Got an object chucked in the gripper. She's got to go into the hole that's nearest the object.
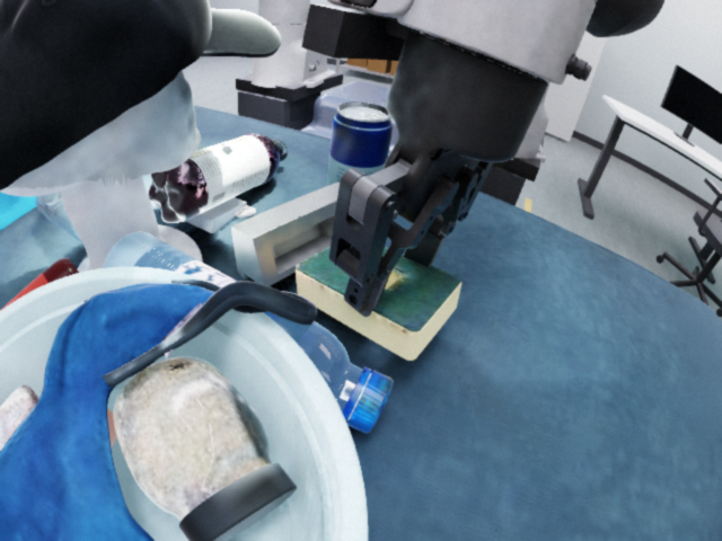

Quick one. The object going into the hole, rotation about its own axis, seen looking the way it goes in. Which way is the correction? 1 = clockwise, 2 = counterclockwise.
2
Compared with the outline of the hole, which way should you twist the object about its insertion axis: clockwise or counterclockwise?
Twist it counterclockwise.
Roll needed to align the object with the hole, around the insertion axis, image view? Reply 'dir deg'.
ccw 3
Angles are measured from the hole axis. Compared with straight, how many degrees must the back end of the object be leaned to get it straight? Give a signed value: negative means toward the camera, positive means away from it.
-8°
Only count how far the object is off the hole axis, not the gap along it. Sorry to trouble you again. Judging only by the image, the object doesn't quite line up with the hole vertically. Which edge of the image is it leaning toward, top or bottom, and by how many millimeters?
Bottom, 9 mm
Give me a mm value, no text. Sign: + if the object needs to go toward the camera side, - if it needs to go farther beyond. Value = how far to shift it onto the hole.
5
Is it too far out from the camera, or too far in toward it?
Too far out from the camera, 5 mm.
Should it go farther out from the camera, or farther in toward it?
Farther in toward the camera, 5 mm.
